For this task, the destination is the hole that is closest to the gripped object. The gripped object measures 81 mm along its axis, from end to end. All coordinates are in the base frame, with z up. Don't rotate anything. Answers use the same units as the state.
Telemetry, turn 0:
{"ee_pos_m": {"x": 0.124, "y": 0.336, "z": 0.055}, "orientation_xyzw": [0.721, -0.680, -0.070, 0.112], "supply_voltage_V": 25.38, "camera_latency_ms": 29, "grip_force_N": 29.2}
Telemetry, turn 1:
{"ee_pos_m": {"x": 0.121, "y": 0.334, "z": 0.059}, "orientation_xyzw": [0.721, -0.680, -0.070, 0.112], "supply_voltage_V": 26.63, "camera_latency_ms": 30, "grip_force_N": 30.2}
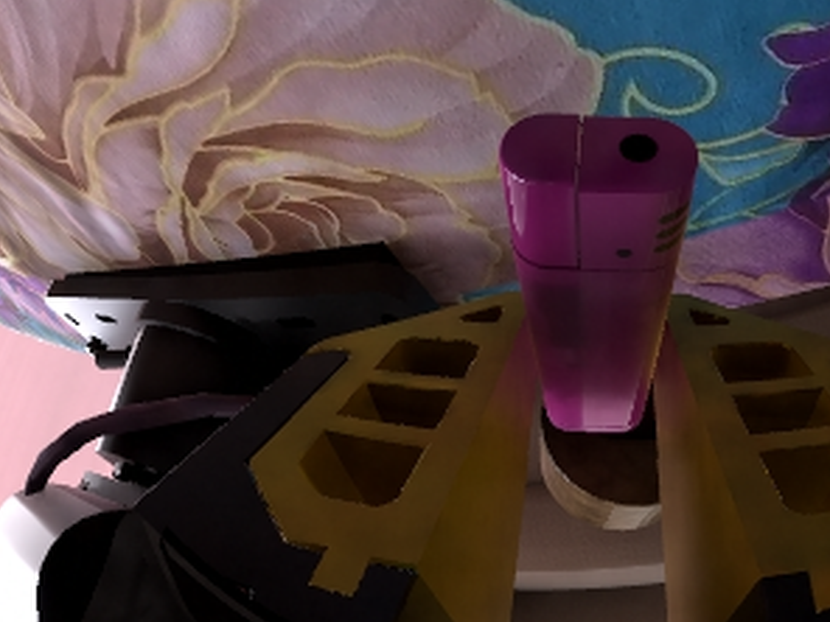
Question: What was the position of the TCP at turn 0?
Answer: {"x": 0.124, "y": 0.336, "z": 0.055}
